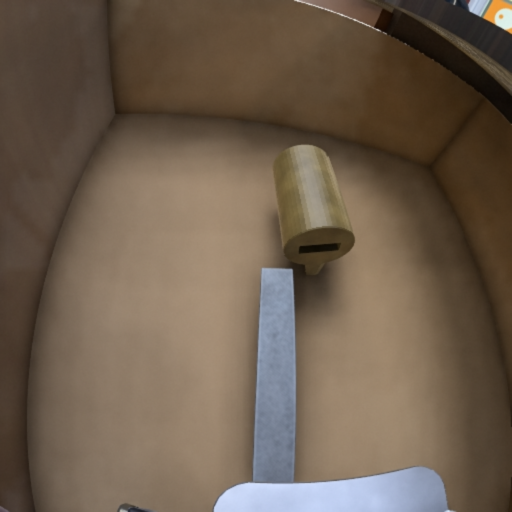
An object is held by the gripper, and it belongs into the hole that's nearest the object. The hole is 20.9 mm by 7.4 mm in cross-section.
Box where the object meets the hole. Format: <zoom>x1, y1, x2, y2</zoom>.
<zoom>180, 160, 420, 400</zoom>
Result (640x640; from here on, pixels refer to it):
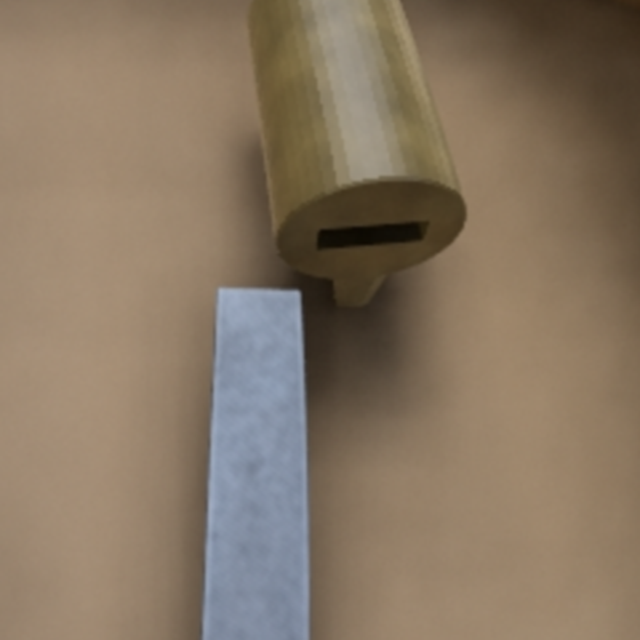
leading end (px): (258, 291)
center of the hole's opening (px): (372, 235)
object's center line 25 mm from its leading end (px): (258, 424)
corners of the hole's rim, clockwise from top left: (318, 229), (430, 220), (422, 240), (315, 250)
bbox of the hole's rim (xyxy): [315, 220, 430, 250]
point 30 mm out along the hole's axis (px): (401, 390)
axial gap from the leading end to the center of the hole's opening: 0.73 cm
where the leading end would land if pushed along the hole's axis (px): (254, 256)

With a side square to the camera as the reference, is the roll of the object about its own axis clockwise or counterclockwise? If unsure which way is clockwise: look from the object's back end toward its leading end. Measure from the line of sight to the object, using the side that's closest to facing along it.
clockwise

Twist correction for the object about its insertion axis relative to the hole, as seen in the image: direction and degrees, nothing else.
counterclockwise 5.4°

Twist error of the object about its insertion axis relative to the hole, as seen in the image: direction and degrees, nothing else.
clockwise 5.4°
